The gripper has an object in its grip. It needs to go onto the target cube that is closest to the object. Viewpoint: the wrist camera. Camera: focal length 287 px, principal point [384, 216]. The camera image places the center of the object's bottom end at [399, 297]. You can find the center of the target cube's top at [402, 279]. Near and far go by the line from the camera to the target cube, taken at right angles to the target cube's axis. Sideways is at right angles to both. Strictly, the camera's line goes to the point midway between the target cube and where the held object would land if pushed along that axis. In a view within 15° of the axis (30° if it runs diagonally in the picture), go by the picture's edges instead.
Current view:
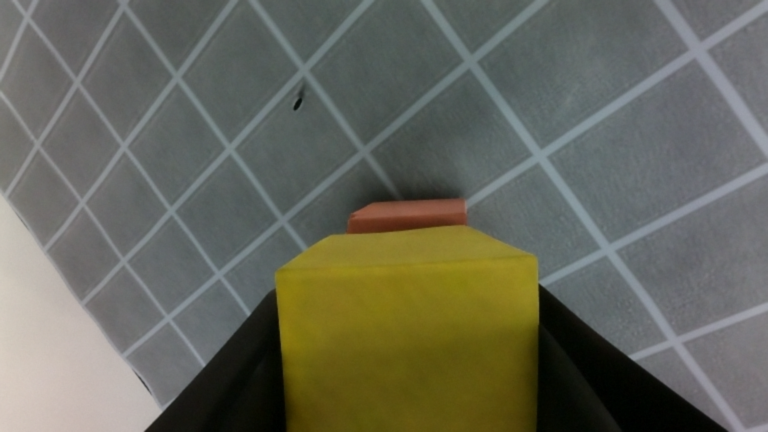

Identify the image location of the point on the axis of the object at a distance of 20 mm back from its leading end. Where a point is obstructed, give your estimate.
[402, 335]
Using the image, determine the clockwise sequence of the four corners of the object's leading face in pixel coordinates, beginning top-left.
[329, 231], [465, 224], [470, 363], [337, 367]
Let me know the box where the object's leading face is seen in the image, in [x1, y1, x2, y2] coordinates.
[329, 224, 470, 367]
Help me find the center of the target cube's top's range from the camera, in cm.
8.0 cm
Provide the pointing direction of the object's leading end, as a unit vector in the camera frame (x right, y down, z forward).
[0.04, -0.06, 1.00]
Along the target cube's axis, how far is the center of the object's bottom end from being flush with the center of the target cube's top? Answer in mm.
6.7 mm
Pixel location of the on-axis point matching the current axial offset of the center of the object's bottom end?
[397, 289]
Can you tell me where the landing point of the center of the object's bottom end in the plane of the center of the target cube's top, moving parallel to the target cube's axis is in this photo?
[404, 286]
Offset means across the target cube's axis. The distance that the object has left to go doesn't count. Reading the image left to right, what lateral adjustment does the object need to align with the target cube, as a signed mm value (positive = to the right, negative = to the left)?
-1.3 mm
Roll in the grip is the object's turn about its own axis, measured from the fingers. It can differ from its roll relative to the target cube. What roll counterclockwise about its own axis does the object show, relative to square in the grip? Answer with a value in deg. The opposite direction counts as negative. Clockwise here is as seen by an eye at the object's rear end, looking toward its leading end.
-1
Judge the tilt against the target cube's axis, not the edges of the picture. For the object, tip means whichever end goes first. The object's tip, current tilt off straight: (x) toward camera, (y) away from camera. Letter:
y
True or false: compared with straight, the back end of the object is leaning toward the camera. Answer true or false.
true
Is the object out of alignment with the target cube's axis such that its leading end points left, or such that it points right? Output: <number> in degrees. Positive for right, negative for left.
-9
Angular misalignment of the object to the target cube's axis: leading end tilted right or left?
Left
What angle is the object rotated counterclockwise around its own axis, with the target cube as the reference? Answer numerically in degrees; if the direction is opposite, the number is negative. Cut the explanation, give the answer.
-2
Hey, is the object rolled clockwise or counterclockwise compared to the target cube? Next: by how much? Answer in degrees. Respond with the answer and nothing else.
2° clockwise
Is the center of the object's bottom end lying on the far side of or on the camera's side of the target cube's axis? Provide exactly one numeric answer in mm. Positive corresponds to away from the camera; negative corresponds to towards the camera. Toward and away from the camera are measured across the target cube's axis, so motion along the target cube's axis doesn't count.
1.7
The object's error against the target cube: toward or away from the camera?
Away
